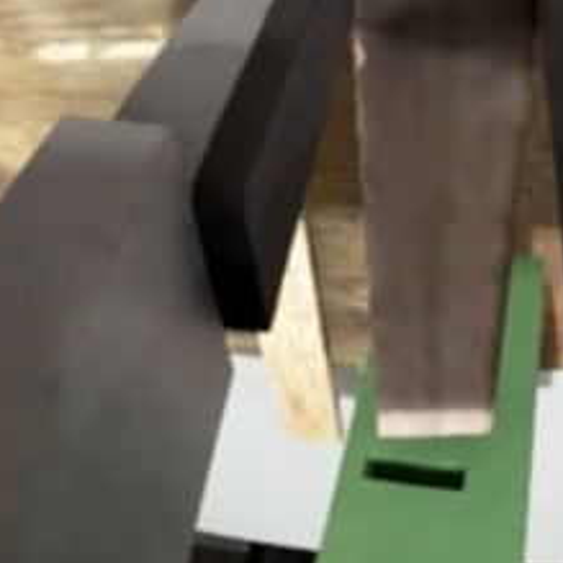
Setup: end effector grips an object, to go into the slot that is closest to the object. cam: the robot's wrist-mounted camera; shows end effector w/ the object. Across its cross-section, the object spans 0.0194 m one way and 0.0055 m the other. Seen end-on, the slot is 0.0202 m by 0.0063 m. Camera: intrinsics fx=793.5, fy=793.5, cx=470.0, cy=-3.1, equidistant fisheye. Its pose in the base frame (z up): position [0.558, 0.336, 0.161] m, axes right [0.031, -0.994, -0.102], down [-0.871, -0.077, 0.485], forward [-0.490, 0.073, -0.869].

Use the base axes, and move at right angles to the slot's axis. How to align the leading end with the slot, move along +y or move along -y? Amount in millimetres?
+y, 4.3 mm
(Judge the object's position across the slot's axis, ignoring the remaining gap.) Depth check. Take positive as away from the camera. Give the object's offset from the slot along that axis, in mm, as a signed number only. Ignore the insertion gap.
-2.2
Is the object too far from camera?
No
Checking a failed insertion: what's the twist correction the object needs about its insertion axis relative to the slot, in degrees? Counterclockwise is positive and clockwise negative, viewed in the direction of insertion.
-11.4°
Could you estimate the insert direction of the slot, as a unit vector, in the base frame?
[-1.00, 0.00, 0.00]
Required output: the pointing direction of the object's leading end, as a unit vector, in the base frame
[-1.00, 0.01, 0.01]
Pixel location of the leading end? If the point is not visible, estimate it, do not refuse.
(434, 423)
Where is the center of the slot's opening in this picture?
(414, 472)
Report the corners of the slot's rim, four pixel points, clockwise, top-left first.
(367, 452), (466, 464), (463, 491), (361, 478)
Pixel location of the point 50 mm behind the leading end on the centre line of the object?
(439, 229)
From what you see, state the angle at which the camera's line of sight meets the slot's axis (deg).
26.4°
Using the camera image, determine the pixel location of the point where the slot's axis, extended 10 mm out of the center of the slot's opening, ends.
(413, 449)
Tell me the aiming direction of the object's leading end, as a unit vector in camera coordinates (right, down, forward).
[-0.04, 0.88, 0.48]
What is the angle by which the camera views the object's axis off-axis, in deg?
30.4°
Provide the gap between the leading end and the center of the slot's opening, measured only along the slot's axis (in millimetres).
24.4 mm
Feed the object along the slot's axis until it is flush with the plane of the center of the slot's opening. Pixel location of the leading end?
(435, 481)
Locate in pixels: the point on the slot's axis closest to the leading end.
(411, 413)
